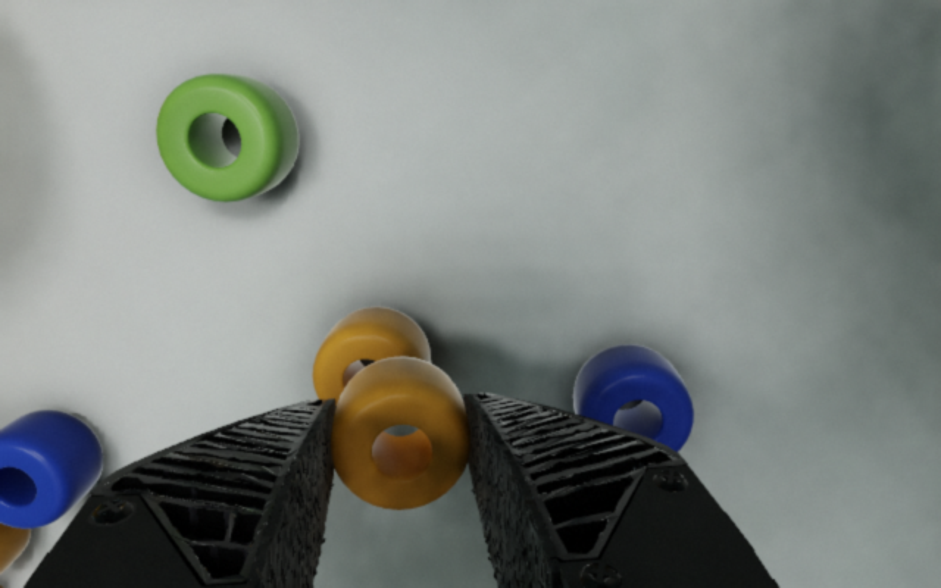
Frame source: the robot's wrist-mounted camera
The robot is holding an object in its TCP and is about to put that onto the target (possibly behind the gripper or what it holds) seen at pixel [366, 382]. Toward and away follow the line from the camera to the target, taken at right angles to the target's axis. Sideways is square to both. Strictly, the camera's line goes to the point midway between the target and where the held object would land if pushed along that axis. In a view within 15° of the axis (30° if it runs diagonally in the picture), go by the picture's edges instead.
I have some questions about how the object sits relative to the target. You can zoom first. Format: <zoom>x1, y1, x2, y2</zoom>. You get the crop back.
<zoom>290, 250, 610, 570</zoom>
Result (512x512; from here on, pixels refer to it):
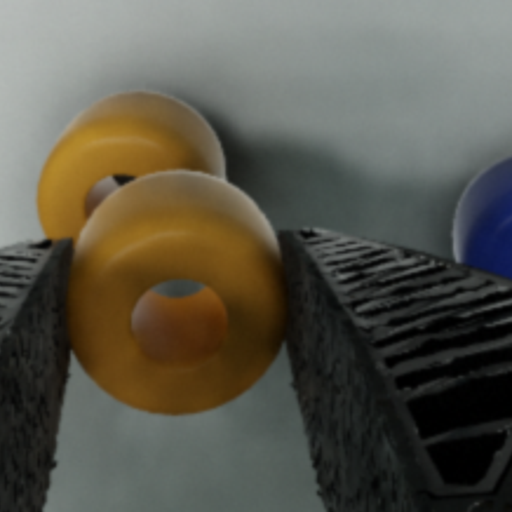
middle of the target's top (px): (122, 212)
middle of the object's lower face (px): (177, 257)
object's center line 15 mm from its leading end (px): (178, 309)
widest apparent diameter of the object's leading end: 193 px
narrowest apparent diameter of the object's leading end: 175 px
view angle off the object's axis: 25°
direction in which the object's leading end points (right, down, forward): [-0.12, -0.26, 0.96]
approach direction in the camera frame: [0.04, -0.29, 0.96]
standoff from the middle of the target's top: 12 mm
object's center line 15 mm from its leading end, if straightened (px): (159, 312)
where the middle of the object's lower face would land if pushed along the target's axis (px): (188, 221)
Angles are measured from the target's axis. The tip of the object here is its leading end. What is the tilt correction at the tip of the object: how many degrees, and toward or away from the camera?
5° toward the camera
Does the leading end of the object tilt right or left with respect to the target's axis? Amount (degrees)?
left, 8°
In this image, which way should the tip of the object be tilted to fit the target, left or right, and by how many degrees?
Right, 8 degrees
